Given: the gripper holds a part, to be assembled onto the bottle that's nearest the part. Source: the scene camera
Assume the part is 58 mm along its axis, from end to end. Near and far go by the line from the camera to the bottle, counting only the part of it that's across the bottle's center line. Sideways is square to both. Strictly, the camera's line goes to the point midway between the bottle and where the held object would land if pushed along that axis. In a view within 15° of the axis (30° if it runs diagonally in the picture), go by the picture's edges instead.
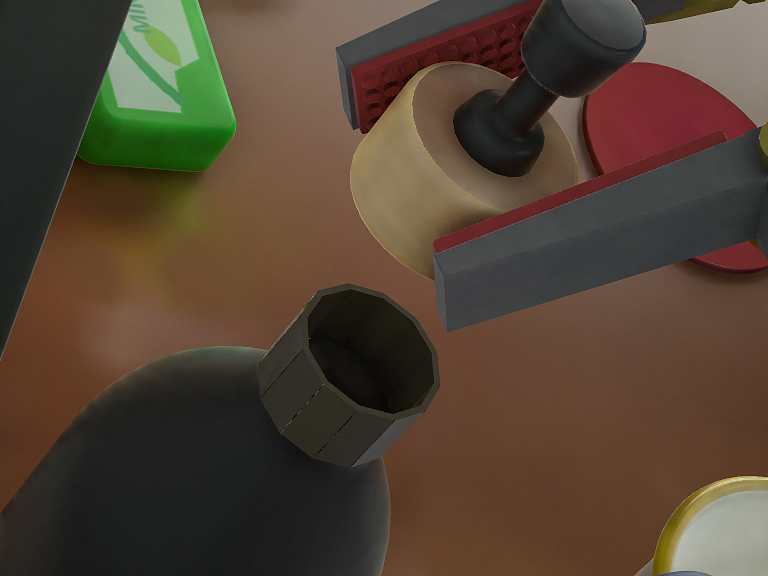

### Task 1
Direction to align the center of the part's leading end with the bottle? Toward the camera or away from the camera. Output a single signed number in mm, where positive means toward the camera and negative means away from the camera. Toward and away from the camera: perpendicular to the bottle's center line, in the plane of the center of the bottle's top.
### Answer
3.4

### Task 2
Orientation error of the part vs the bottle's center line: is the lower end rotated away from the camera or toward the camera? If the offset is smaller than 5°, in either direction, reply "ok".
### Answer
ok

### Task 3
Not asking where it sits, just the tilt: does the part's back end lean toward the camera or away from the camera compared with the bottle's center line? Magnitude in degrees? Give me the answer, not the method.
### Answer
0°

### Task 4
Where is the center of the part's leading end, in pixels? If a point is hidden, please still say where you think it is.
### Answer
[434, 209]

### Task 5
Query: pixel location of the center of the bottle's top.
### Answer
[371, 351]

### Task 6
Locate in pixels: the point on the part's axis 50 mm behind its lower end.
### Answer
[577, 40]

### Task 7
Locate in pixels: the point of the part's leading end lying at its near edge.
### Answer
[390, 258]

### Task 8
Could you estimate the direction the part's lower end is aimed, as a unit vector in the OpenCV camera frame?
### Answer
[-0.48, 0.56, 0.67]

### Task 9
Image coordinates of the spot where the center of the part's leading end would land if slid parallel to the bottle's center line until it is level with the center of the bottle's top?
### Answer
[345, 311]
